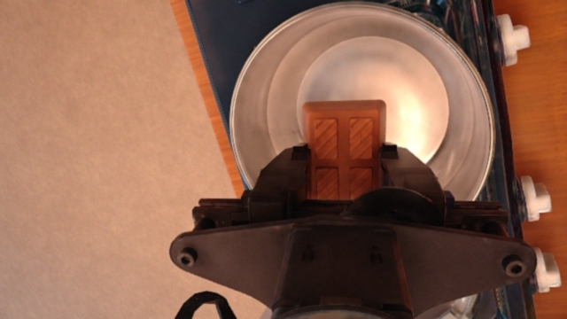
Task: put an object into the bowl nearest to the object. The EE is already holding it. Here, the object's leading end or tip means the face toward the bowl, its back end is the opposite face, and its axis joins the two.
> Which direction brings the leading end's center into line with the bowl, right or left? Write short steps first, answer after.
Leading end at (344, 176), bowl at (347, 142)
Gap along the axis ≈ 7.4 mm
Pushed straight in, it lands at (348, 170)
Its miss has a component of 1.9 px right
Scale that way ≈ 2.2 px/mm
Offset = 1.9 / 2.2 = 0.9 mm
Answer: Left
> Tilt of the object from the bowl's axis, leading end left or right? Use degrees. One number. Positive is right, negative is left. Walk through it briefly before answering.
Leading end at (344, 176)
10 mm back along its center line: (344, 184)
If it were straight, that would be at (338, 185)
The difference has a component of 5.3 px right
At about 2.36 px/mm, that's 5.3 / 2.36 = 2.2 mm
Its back end leans asin(2.2 / 10) = 13° that way, so its leading end points left
Answer: -13
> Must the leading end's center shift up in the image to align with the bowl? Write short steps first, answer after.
Leading end at (344, 176), bowl at (347, 142)
Gap along the axis ≈ 7.4 mm
Pushed straight in, it lands at (348, 170)
Its miss has a component of 28.1 px down in the image
Scale that way ≈ 2.07 px/mm
Offset = 28.1 / 2.07 = 13.6 mm
Answer: Yes
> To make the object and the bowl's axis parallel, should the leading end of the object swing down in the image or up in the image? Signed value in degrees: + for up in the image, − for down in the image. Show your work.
Leading end at (344, 176)
10 mm back along its center line: (344, 184)
If it were straight, that would be at (338, 185)
The difference has a component of 1.5 px up in the image
At about 2.16 px/mm, that's 1.5 / 2.16 = 0.7 mm
Its back end leans asin(0.7 / 10) = 4° that way, so its leading end points down in the image
Answer: +4
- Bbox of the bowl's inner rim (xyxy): [234, 9, 487, 251]
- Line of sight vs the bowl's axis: 23 degrees
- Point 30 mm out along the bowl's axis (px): (330, 166)
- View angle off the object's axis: 20 degrees
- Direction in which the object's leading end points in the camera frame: [0.14, -0.31, 0.94]
